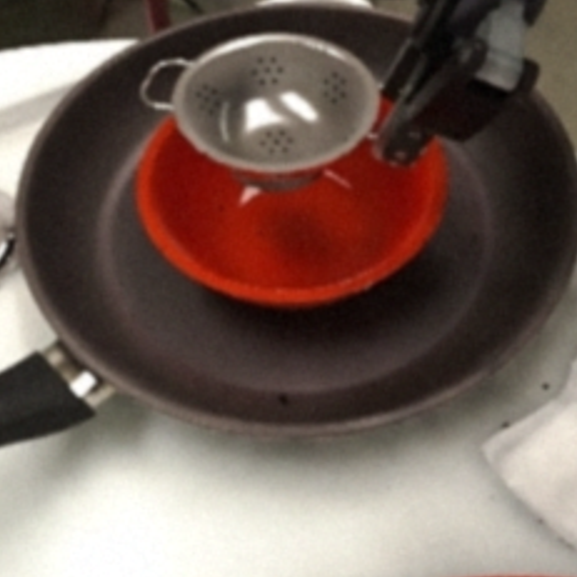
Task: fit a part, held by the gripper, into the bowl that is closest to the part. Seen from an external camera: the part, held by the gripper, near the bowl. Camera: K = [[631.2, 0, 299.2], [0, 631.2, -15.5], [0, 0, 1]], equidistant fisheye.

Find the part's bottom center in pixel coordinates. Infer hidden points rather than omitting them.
(277, 151)
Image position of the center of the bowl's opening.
(291, 167)
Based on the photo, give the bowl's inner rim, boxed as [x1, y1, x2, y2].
[145, 75, 440, 292]
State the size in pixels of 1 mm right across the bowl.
1.9
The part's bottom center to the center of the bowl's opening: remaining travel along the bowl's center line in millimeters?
3.9 mm
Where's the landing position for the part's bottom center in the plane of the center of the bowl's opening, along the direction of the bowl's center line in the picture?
(277, 156)
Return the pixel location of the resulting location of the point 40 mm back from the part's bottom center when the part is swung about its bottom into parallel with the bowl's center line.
(272, 93)
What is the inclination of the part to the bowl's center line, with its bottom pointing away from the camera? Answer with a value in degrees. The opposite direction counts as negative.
1
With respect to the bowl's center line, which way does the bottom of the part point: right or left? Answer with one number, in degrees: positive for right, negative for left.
-2
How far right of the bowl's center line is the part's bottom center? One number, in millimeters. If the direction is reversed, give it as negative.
-7.0
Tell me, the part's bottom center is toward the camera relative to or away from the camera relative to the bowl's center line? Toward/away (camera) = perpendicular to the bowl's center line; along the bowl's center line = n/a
Away
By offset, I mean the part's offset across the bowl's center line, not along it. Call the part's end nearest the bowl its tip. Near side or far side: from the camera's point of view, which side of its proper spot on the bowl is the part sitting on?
Far side
